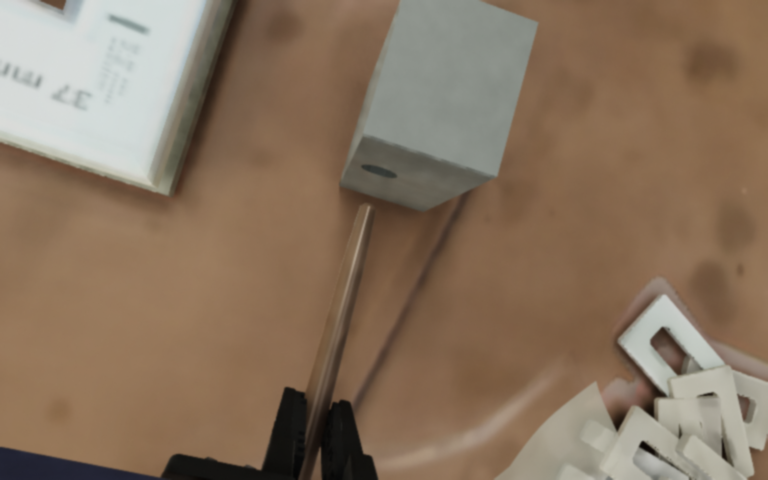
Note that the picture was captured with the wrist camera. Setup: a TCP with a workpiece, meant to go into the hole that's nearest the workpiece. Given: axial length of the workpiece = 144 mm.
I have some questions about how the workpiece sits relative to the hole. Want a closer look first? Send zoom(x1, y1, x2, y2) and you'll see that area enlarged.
zoom(270, 130, 450, 310)
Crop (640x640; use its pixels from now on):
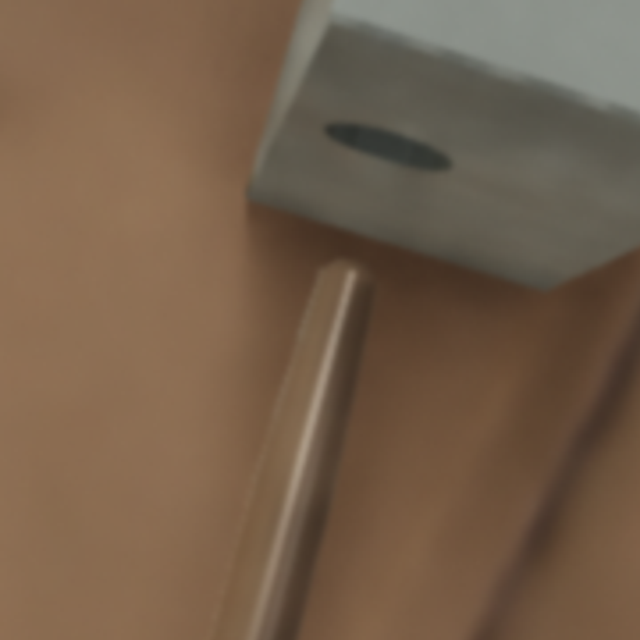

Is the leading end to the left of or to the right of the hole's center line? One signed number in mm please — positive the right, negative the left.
-0.3
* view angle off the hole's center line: 78°
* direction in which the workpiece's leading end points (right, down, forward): [0.25, -0.96, 0.09]
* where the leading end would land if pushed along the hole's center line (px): (390, 137)
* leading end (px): (353, 263)

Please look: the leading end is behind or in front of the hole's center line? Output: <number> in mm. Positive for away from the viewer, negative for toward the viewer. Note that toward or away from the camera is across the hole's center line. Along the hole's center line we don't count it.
-4.4

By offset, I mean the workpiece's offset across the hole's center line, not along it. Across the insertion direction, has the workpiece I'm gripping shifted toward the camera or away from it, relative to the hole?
It has shifted toward the camera.
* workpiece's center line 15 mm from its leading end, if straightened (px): (308, 418)
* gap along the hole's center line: 12.4 mm
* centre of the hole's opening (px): (390, 147)

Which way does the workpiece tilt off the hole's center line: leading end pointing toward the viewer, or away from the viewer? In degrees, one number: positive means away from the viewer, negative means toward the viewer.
0
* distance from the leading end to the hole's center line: 4.4 mm
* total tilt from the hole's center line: 1°
